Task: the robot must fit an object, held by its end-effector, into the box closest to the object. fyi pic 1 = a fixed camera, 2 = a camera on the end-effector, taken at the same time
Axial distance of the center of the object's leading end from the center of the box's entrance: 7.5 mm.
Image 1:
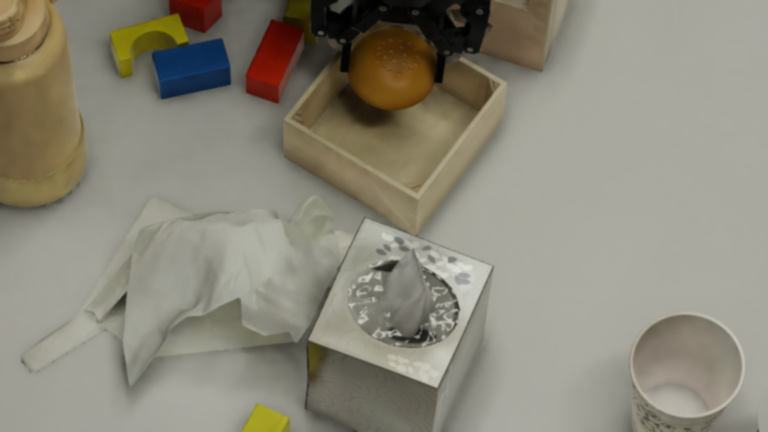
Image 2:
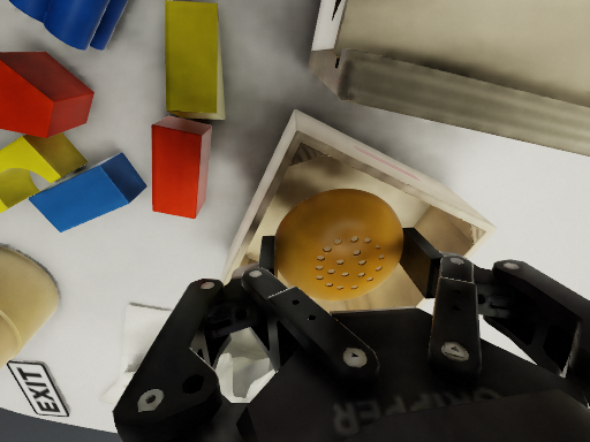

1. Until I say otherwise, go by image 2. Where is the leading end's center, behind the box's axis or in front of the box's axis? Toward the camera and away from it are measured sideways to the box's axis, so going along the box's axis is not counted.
in front
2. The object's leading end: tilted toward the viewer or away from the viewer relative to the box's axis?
toward
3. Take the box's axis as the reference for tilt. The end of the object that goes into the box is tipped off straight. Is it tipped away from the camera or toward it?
toward
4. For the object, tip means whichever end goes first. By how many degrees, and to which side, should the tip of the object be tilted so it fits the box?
2.1° to the right
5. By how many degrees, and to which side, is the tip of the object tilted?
2.1° to the left
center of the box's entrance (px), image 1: (396,101)
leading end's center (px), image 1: (391,70)
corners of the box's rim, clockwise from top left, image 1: (376,13), (499,84), (417,192), (292,117)
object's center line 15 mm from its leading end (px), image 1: (393,61)
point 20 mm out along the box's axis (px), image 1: (397,88)
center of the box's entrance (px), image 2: (344,270)
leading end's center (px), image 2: (337,245)
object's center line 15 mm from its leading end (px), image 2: (342,262)
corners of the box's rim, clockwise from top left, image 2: (302,142), (485,232), (372,353), (221,303)
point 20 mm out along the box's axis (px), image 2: (350,292)
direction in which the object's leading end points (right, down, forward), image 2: [-0.06, -0.53, 0.84]
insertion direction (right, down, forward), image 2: [-0.01, -0.49, 0.87]
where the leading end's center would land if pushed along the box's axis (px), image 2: (335,238)
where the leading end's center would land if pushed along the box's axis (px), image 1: (391,75)
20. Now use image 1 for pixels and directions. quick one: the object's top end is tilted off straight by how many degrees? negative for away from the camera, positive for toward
+3.1°
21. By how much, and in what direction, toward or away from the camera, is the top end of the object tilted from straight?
3.1° toward the camera
